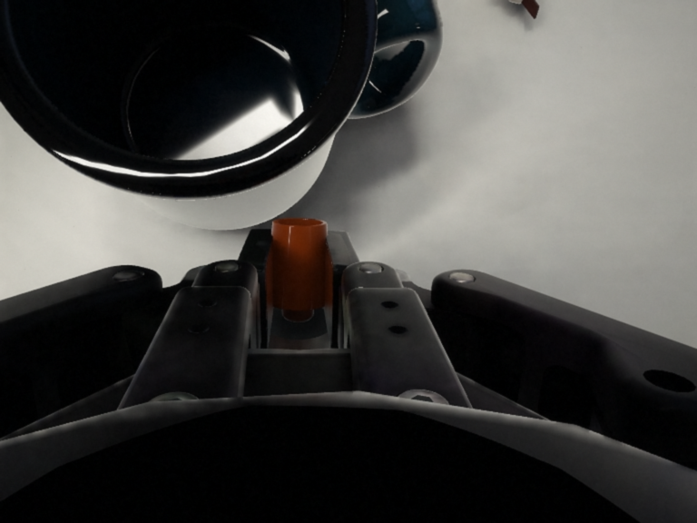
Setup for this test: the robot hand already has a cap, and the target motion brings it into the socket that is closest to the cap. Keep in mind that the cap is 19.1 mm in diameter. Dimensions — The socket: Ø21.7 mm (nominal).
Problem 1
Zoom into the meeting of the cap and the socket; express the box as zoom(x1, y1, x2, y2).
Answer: zoom(210, 150, 410, 350)
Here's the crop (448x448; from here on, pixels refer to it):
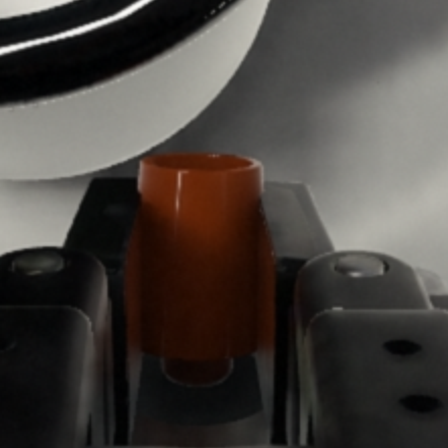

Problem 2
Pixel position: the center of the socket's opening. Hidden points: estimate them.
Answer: (196, 382)

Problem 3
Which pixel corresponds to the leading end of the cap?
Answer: (196, 377)

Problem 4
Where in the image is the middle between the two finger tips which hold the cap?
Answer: (198, 255)

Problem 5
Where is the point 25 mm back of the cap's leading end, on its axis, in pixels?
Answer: (201, 189)

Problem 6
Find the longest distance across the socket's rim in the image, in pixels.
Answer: 164 px

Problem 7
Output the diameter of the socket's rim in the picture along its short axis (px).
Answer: 81 px

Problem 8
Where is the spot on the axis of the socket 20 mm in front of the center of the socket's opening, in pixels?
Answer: (201, 242)

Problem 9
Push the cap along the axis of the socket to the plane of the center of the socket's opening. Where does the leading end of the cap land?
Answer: (196, 388)

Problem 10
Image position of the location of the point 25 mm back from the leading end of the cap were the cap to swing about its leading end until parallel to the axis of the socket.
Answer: (202, 198)

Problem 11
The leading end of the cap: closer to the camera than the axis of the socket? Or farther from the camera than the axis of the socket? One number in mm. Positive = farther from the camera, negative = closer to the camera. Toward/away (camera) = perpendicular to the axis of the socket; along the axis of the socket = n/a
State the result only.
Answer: -1.5

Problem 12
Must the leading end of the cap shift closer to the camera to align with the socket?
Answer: no

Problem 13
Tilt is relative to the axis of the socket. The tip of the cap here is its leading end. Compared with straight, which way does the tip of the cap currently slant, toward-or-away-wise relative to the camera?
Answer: Toward the camera
